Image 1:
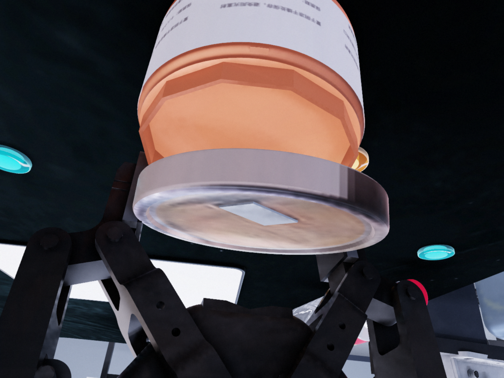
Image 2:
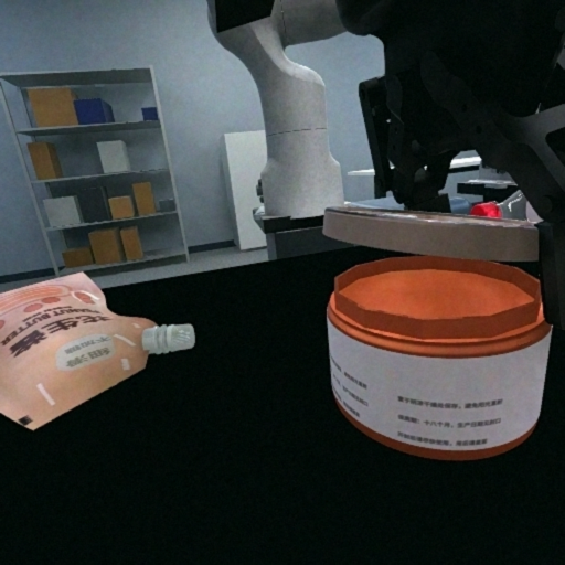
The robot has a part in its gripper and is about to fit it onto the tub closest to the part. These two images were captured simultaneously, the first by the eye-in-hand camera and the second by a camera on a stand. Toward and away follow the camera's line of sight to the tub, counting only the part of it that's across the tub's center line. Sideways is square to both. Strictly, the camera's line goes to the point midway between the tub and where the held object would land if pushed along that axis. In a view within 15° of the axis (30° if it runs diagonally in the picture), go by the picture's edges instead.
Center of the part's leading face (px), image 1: [261, 201]
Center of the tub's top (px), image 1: [247, 159]
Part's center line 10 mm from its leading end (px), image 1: [258, 228]
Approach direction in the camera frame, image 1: [0.07, -0.86, 0.50]
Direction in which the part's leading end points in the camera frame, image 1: [0.09, -0.94, 0.34]
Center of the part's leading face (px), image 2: [425, 240]
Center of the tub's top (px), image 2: [428, 280]
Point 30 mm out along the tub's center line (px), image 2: [429, 206]
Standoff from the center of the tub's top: 14.8 mm
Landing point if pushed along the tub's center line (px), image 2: [424, 274]
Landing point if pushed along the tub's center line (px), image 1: [263, 167]
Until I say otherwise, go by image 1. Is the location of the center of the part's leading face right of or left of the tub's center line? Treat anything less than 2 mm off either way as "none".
Right
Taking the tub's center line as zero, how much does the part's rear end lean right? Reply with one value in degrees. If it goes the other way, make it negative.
-0.6
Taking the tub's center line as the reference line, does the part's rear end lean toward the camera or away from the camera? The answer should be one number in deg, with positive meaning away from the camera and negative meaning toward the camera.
10.3
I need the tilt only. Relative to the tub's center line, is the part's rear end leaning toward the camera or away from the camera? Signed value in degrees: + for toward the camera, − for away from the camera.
-10.3
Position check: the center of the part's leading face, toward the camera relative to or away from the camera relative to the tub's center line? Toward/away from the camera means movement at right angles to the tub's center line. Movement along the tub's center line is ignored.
Away
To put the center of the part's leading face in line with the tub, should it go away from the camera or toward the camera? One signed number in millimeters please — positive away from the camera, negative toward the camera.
-4.2
